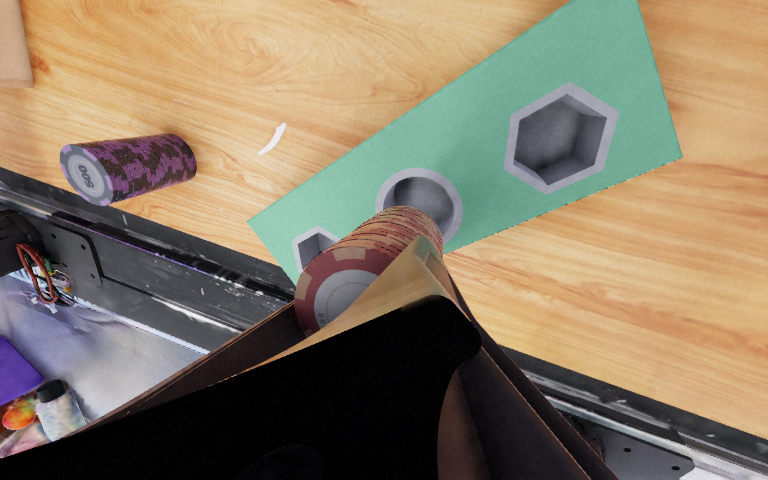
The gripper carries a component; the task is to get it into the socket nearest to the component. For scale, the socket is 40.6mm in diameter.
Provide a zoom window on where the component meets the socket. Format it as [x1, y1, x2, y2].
[320, 110, 510, 300]
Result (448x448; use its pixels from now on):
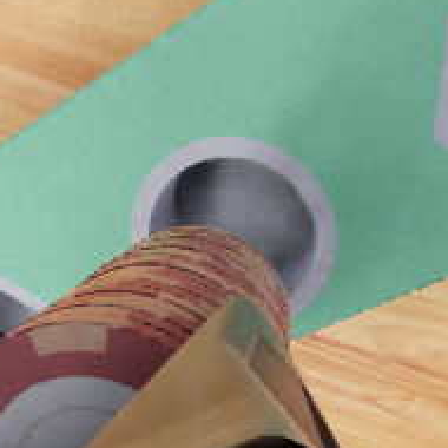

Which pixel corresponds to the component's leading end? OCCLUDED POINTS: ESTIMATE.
(194, 320)

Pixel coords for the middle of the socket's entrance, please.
(229, 240)

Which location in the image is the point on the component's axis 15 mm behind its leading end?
(180, 343)

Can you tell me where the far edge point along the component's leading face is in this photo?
(160, 398)

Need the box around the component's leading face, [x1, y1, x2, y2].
[104, 225, 291, 408]

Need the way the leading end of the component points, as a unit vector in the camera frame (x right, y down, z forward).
[0.24, -0.27, 0.93]

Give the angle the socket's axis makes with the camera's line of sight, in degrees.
21.8°

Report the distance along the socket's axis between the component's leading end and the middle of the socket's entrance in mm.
30.9 mm

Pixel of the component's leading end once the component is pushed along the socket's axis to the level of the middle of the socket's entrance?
(219, 264)

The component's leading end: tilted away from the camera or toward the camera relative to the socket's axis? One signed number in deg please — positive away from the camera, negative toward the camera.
9.6

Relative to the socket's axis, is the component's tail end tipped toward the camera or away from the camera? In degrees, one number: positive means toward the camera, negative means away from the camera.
9.6

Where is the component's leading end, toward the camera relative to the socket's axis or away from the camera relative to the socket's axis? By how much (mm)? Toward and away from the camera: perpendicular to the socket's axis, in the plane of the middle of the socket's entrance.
Away, 6.8 mm

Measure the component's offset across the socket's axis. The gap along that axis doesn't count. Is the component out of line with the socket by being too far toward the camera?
No

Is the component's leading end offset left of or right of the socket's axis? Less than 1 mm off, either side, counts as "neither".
neither

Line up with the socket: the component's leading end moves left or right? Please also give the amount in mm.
Right, 0.1 mm
